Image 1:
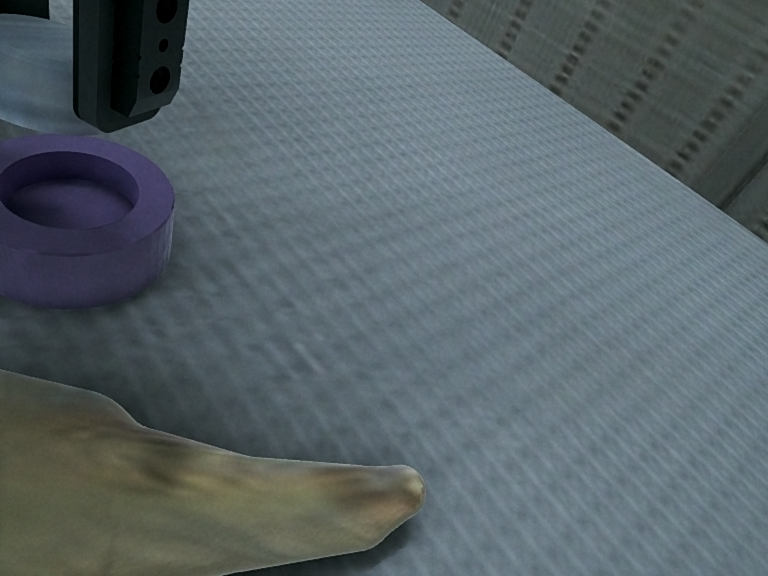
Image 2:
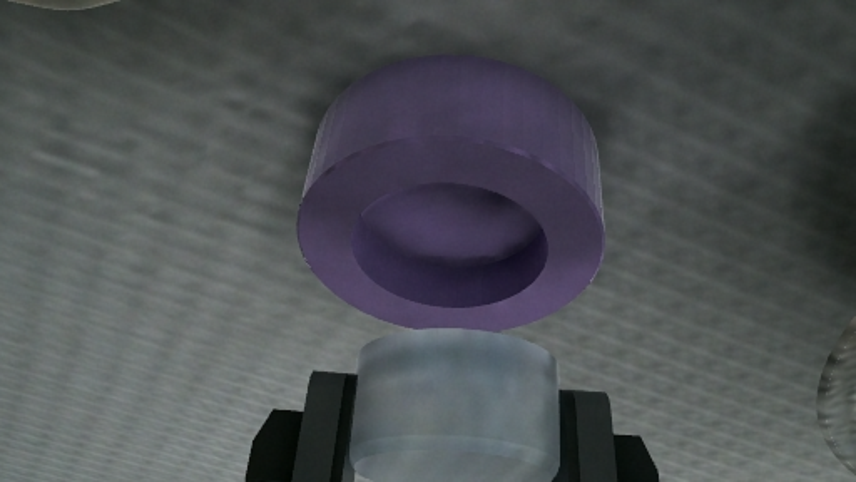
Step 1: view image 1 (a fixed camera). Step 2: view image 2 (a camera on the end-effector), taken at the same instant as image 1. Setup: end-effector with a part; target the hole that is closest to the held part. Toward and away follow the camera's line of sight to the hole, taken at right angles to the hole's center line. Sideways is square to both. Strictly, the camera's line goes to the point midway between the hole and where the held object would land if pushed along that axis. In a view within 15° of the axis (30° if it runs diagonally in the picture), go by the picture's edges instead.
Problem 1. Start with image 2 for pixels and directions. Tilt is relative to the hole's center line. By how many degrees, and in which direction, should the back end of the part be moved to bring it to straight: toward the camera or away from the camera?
11°, toward the camera
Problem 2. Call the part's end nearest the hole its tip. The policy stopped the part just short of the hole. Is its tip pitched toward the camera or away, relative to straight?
Its tip is pitched toward the camera.
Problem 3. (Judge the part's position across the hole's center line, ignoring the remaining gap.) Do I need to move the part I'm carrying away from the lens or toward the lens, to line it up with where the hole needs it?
I need to move it away from the lens.
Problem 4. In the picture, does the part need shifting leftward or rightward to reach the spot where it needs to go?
It needs shifting leftward.
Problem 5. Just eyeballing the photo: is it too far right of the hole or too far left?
It's too far right.
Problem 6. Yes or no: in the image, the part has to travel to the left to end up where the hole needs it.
Yes
